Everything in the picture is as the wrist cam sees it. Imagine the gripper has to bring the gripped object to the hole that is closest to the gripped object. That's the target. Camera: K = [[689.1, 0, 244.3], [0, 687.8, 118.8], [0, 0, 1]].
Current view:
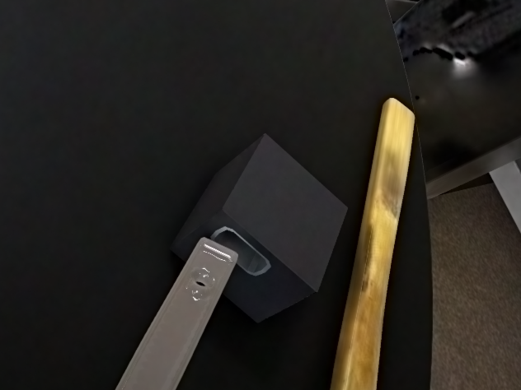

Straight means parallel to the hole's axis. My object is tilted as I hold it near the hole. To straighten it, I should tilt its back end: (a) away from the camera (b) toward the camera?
a
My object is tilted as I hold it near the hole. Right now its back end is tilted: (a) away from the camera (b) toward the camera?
b
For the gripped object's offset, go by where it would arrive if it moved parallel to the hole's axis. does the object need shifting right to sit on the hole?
yes
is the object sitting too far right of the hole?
no
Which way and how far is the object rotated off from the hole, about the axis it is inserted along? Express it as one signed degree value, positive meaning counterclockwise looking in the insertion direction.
+22.1°
